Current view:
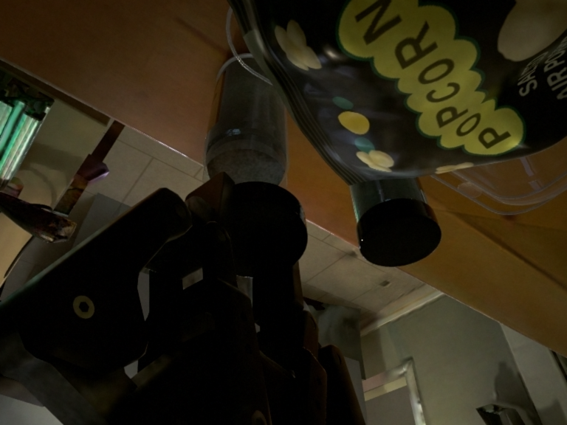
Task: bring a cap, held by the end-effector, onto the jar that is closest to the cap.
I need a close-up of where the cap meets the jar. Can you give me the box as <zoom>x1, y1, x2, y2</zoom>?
<zoom>190, 140, 360, 310</zoom>
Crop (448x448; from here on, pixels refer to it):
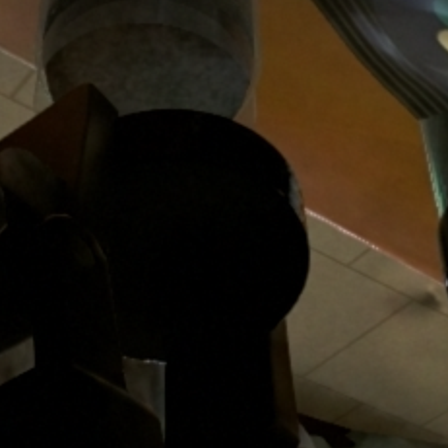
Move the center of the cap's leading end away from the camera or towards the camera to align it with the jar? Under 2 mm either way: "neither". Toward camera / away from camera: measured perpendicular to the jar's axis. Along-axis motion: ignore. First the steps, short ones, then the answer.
Leading end at (172, 217), jar at (147, 81)
Gap along the axis ≈ 27.5 mm
Pushed straight on, it lands at (175, 107)
Its miss has a component of 25.2 px away from the camera
Scale that way ≈ 4.12 px/mm
Offset = 25.2 / 4.12 = 6.1 mm
Final answer: Towards
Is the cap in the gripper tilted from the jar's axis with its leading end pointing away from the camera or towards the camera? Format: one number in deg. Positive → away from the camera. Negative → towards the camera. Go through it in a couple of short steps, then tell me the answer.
If it were straight, the cap would be seen about 48° from end-on
It's seen about 40° from end-on
Its back end leans 48 - 40 = 8° towards the camera, so its leading end points away from the camera
Final answer: 8
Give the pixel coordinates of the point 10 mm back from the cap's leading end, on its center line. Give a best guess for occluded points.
(172, 257)
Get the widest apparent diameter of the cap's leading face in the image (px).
265
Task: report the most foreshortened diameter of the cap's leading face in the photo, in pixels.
204
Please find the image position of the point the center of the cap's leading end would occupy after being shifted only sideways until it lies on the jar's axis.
(141, 190)
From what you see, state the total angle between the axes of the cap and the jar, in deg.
8
